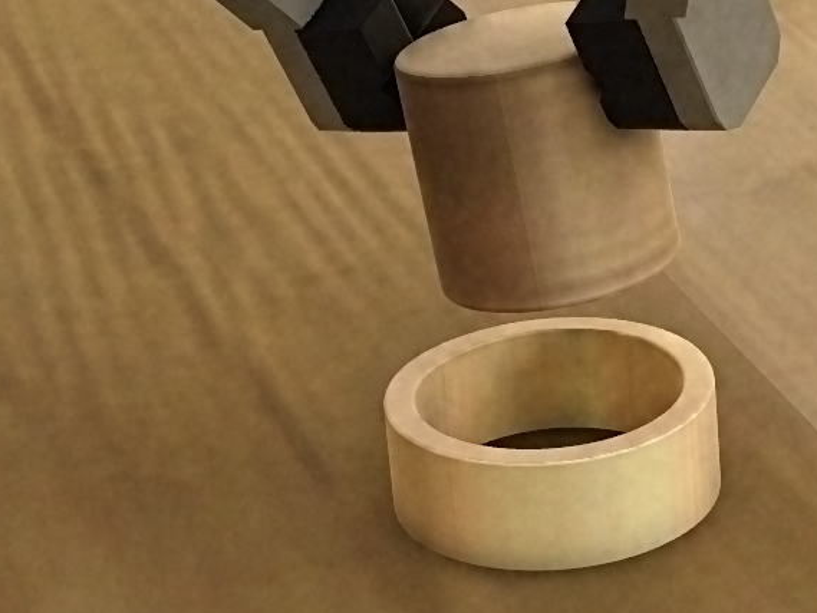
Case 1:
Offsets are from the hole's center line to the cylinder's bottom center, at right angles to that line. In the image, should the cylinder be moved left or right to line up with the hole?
Left

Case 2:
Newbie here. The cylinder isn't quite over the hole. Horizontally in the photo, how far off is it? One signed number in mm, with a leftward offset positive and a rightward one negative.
-2.6 mm

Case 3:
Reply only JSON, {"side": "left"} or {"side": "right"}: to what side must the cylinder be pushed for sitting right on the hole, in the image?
{"side": "left"}

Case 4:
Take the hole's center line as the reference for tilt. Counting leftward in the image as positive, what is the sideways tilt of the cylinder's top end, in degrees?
6°

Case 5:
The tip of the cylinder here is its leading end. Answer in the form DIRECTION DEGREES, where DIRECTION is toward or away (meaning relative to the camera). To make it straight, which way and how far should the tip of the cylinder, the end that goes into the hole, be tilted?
away 5

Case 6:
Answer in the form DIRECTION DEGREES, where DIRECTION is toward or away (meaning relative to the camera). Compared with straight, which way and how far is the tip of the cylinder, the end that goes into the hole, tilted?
toward 5

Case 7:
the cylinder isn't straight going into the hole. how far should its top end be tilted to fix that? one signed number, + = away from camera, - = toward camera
-5°

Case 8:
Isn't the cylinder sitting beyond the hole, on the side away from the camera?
Yes

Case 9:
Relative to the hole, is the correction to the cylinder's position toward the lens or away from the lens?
Toward the lens
